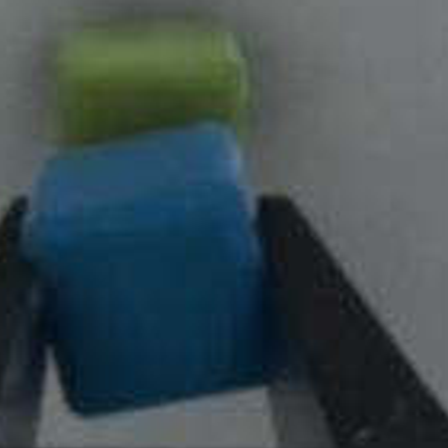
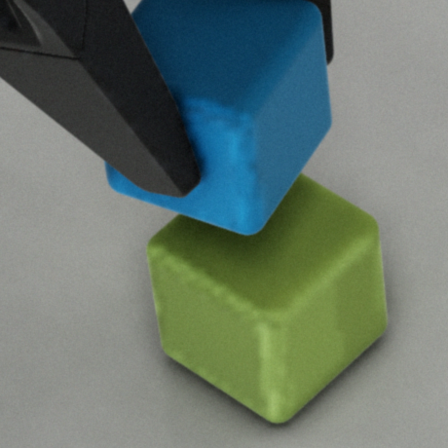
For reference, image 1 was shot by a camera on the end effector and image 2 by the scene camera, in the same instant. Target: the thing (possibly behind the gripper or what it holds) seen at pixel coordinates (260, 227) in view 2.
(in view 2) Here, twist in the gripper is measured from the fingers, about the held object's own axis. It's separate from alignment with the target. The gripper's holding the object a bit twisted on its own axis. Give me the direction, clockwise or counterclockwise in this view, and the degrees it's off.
Counterclockwise, 12°
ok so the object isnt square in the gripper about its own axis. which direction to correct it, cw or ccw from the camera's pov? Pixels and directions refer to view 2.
cw
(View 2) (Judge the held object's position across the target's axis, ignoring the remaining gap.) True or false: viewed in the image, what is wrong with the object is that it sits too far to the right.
False
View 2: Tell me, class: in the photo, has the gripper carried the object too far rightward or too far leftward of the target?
It has carried it too far leftward.
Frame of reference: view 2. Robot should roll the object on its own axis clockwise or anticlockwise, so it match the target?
clockwise
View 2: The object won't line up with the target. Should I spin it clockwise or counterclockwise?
Spin it 14° clockwise.
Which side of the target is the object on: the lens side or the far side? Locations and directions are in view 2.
the far side
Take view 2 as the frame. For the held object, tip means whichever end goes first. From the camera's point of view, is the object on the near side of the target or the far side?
The far side.
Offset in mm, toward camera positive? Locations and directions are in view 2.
-4.6 mm
